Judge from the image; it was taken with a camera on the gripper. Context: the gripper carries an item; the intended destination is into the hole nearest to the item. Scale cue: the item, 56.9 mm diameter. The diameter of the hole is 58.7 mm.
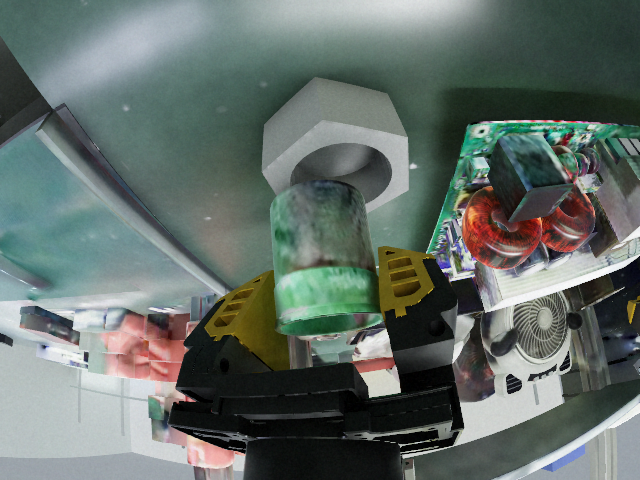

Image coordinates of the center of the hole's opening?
(341,181)
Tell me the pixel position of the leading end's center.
(317,207)
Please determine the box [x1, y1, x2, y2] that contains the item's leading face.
[270, 177, 364, 231]
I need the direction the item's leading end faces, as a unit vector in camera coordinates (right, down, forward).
[-0.10, -0.88, 0.46]
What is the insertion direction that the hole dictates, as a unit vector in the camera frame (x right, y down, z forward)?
[-0.09, -0.87, 0.49]
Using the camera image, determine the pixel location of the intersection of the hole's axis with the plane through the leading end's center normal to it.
(343,188)
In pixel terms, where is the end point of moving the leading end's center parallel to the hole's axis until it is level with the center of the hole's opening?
(316,200)
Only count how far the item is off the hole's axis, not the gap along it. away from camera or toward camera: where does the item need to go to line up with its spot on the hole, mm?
toward camera, 15.1 mm
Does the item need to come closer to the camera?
Yes.
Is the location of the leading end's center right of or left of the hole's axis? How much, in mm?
Left, 16.2 mm
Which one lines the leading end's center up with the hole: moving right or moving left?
Right
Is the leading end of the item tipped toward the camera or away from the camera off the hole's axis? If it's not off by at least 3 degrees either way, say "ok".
ok
